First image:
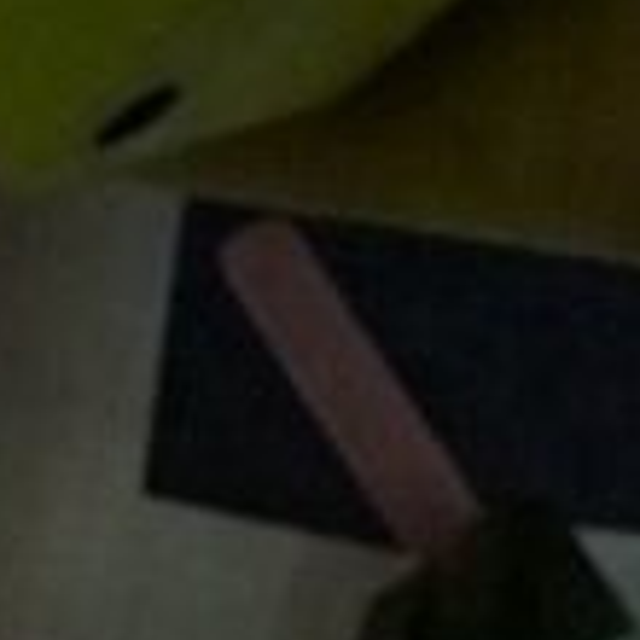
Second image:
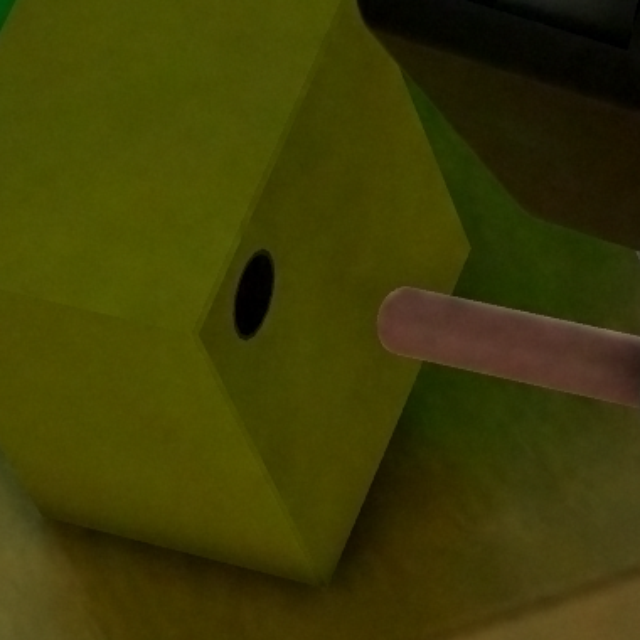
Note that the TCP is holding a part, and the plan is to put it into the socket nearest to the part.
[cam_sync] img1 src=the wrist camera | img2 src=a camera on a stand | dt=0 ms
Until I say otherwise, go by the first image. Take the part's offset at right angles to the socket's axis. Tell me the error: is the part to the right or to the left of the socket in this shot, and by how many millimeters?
To the right, 2.0 millimeters
